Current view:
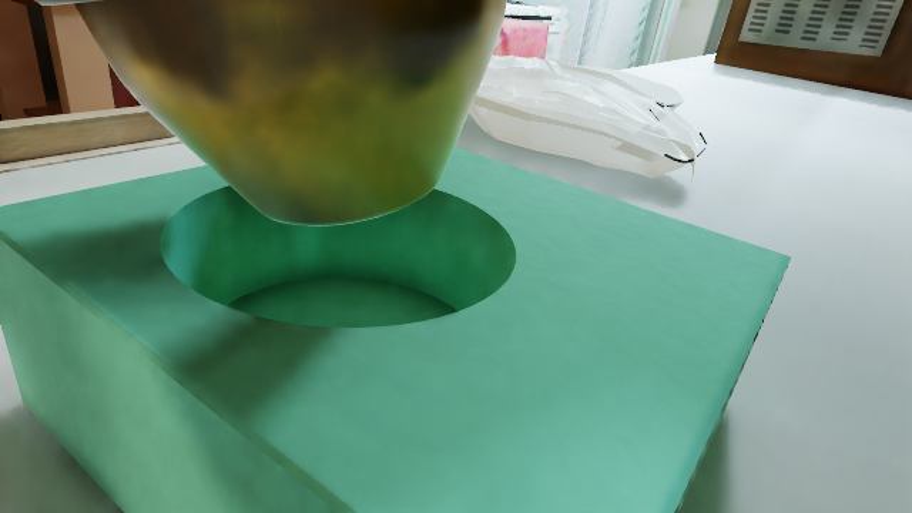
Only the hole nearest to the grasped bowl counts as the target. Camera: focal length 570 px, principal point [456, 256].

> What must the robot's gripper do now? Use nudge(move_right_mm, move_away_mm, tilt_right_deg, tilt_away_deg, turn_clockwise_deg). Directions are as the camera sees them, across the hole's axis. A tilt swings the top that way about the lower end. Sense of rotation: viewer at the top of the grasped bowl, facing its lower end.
nudge(-0.1, -5.2, 13, 1, 0)
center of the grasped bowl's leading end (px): [351, 187]
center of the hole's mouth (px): [349, 230]
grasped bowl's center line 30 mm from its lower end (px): [317, 28]
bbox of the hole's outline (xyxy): [160, 172, 516, 327]
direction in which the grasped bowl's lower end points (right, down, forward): [0.11, 0.86, 0.50]
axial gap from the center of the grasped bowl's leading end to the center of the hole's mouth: 7.0 mm
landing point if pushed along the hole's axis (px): [350, 220]
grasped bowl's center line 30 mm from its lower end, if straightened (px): [358, 27]
